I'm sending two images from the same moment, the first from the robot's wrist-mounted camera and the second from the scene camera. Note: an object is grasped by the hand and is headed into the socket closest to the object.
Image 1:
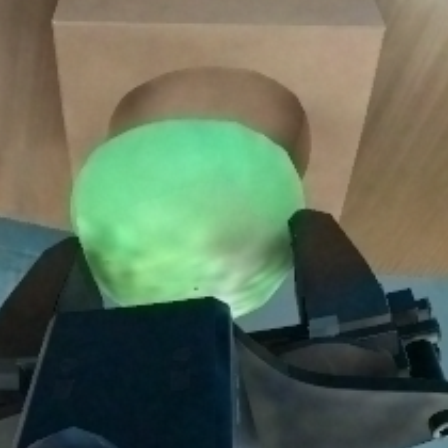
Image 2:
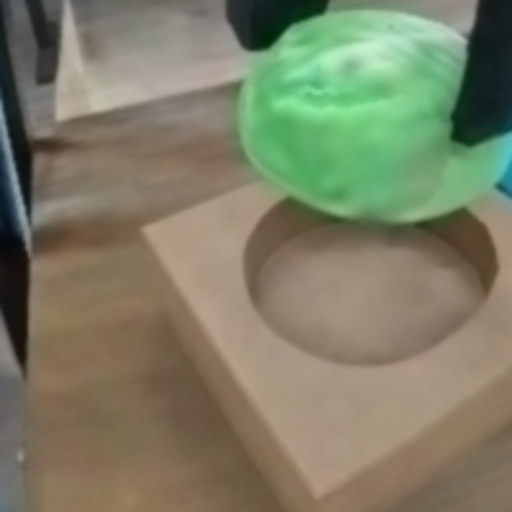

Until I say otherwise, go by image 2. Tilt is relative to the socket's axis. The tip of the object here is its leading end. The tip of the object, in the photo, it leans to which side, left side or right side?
left
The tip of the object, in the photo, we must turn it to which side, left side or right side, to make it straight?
right
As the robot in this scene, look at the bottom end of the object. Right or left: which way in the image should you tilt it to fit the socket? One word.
right
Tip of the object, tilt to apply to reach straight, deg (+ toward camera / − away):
-3°
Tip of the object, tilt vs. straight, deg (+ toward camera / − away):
3°
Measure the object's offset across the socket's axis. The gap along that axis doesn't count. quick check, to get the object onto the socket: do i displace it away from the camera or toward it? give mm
toward the camera, 8.3 mm
